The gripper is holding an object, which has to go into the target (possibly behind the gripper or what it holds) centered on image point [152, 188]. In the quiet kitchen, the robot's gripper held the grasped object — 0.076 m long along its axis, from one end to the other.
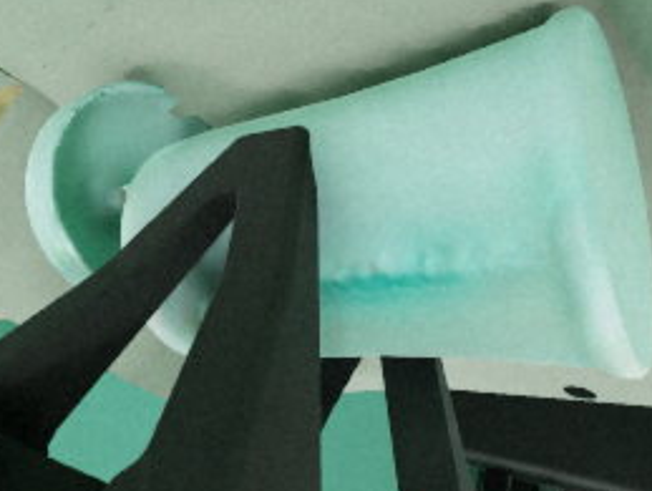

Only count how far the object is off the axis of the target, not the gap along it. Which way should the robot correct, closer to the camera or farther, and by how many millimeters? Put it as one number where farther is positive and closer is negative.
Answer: -2.0 mm
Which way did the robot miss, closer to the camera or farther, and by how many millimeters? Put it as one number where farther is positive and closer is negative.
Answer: +2.0 mm
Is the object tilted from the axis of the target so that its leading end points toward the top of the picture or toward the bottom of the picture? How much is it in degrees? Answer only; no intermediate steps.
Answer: Up, 2°
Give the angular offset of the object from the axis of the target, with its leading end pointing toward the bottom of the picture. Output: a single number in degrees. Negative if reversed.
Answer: -2
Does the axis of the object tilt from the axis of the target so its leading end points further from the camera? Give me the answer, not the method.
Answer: No
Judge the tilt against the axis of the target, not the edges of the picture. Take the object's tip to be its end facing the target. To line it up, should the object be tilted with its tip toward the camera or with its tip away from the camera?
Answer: Tilt it 11° with its tip away from the camera.
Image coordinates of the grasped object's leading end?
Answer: (201, 248)
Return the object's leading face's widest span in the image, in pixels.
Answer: 216 px
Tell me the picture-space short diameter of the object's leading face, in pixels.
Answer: 141 px
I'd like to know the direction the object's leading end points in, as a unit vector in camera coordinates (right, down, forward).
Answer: [-0.73, 0.13, 0.67]
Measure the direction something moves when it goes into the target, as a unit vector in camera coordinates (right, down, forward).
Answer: [-0.58, 0.13, 0.80]
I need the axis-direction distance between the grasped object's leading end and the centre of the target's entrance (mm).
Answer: 9.8 mm
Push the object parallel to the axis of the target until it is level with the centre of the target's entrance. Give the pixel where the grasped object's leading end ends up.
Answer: (175, 252)
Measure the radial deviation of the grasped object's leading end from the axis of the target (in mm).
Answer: 15.9 mm
